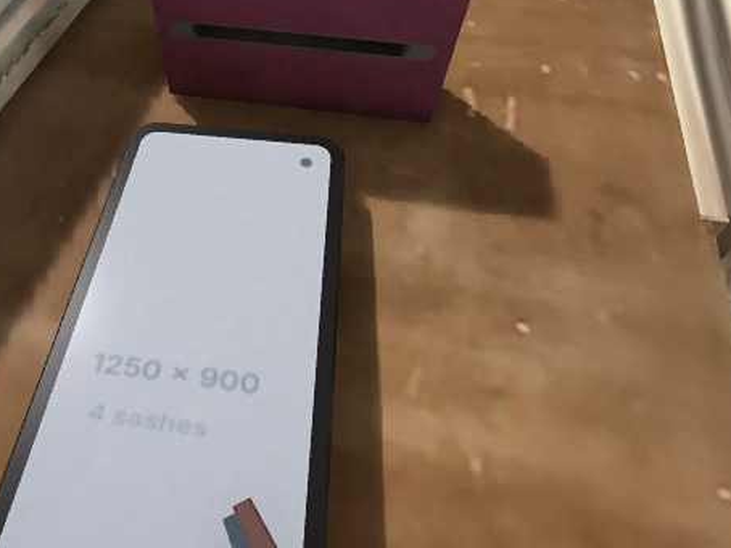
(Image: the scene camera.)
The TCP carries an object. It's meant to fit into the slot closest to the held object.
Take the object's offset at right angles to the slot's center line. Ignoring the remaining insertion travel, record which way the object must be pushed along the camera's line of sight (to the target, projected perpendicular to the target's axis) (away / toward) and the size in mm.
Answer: Toward, 26 mm
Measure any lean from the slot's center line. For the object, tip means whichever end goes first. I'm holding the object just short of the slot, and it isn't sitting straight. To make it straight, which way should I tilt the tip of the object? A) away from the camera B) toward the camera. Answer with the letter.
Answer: B
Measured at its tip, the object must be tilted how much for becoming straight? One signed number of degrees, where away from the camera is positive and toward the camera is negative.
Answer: -6°
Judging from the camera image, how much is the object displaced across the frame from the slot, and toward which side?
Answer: 15 mm toward the left
